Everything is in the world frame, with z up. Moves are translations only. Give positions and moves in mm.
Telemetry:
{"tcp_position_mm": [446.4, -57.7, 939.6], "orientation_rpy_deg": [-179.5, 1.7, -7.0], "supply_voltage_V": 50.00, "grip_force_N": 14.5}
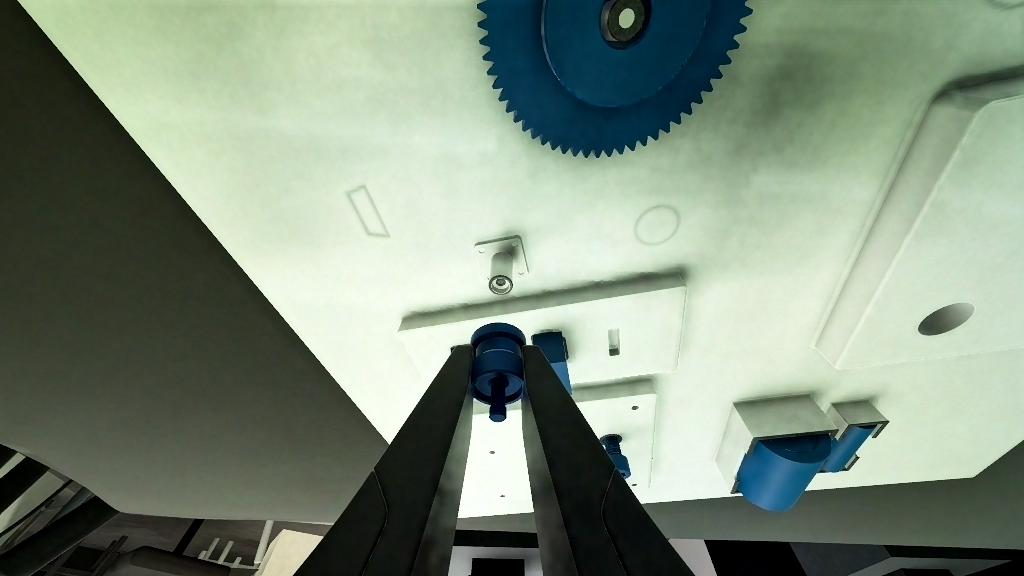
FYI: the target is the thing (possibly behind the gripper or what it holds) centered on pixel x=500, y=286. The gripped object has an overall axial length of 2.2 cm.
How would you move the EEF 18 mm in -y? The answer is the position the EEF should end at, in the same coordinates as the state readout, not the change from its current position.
[446.4, -75.7, 939.6]
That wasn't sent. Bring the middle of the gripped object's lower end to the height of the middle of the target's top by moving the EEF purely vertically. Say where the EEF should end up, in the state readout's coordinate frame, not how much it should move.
[446.4, -57.7, 910.6]
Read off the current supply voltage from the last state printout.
50.00 V
